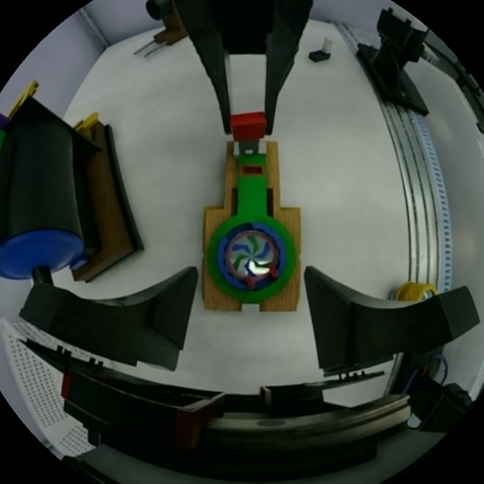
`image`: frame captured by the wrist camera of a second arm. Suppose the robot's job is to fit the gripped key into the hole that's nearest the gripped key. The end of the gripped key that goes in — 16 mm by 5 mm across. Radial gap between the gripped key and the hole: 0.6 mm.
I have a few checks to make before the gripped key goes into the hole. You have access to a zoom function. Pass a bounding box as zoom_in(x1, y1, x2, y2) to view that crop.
zoom_in(200, 100, 300, 200)
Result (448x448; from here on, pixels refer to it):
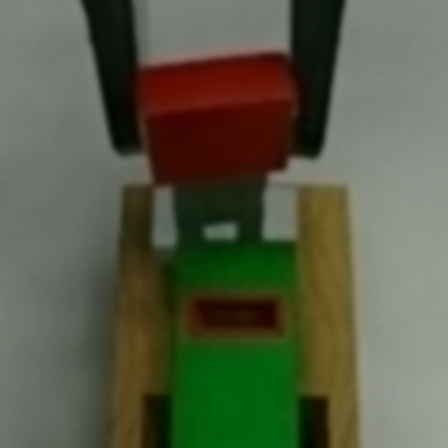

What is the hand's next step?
Swing the gripped key's back end 3 degrees to the far side, pivoting on its bottom. Twist it 9 degrees clockwise, as seen from its back end. Move the gripped key 2.8 mm right. Then guide it straight in.

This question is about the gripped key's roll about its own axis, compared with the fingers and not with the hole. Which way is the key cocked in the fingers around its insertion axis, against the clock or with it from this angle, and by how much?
Against the clock, 10°

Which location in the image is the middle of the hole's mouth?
(235, 315)

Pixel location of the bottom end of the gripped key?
(219, 244)

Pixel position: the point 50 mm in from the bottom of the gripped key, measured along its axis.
(214, 88)

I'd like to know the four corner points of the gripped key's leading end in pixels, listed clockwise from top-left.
(181, 242), (255, 232), (258, 247), (183, 257)

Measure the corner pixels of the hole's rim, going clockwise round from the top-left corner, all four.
(196, 302), (273, 302), (274, 328), (196, 328)

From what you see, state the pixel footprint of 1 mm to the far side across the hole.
4.0

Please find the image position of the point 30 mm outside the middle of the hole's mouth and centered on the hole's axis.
(234, 250)

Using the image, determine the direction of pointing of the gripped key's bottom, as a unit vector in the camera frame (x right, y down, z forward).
[0.05, 0.03, 1.00]

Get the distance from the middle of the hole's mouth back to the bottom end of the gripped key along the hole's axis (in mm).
32.3 mm

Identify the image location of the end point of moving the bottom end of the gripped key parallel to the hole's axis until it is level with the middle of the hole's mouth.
(222, 315)

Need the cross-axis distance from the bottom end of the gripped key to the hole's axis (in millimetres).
2.8 mm
